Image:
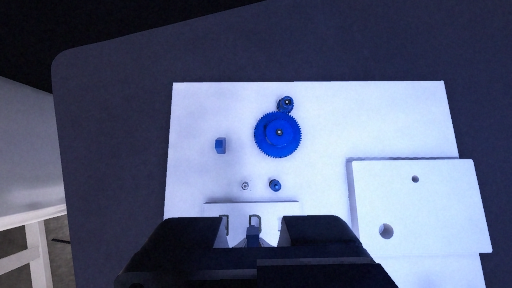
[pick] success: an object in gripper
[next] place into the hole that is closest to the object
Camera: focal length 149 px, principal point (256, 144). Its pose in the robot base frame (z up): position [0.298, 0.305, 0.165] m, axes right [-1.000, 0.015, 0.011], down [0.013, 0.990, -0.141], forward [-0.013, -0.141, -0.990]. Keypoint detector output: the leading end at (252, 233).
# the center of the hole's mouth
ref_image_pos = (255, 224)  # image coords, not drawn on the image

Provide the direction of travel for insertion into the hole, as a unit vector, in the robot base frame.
[0.00, 0.00, -1.00]

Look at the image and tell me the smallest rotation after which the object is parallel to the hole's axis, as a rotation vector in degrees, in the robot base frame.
[1, 1, 0]

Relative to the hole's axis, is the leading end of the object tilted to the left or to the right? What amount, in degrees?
Left, 1 degree

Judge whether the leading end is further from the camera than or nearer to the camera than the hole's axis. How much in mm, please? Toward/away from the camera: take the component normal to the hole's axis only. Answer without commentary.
Further, 1.6 mm

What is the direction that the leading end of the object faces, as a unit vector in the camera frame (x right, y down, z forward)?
[-0.02, 0.13, 0.99]

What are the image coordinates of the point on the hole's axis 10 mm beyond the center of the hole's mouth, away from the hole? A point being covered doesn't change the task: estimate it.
(255, 228)

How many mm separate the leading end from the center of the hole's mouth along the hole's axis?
Can't tell exactly from this far: about 7 to 28 mm. A closer look would help.

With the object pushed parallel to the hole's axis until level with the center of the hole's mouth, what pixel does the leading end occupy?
(253, 226)

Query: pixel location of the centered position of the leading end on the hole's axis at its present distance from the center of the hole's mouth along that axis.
(255, 231)
